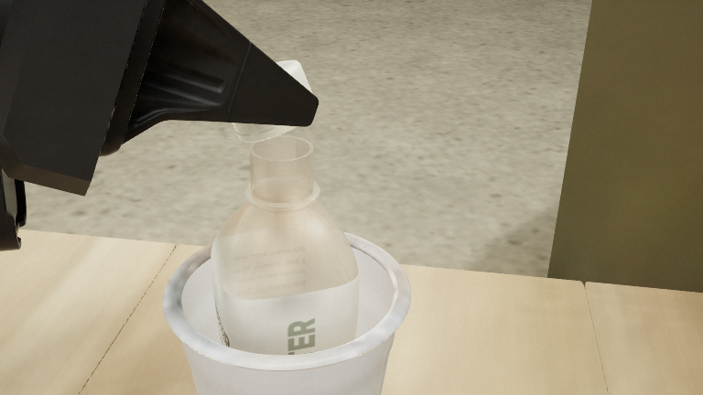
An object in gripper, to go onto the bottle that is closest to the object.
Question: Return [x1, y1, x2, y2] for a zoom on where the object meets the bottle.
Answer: [230, 90, 340, 200]
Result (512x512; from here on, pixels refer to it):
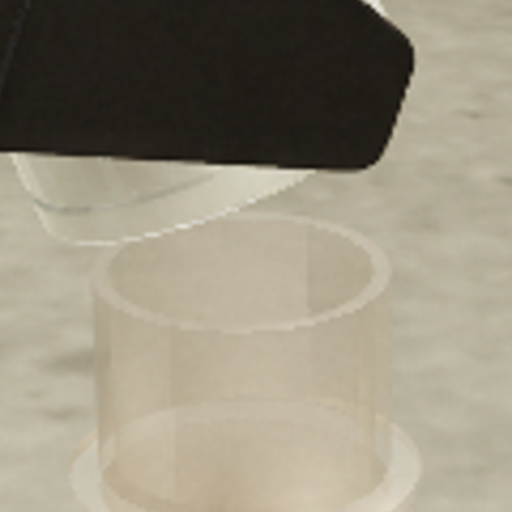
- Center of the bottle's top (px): (241, 269)
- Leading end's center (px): (229, 152)
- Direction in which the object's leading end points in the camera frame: [0.35, 0.85, 0.39]
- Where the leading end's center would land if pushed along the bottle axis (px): (232, 268)

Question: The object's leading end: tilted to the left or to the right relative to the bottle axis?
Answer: Right

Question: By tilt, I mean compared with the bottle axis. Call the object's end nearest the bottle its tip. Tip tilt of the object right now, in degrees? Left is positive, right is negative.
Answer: -21°

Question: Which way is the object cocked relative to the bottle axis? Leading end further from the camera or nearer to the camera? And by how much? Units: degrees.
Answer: Nearer, 5 degrees

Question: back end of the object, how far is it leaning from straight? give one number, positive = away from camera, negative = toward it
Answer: +5°
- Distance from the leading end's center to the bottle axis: 1 mm
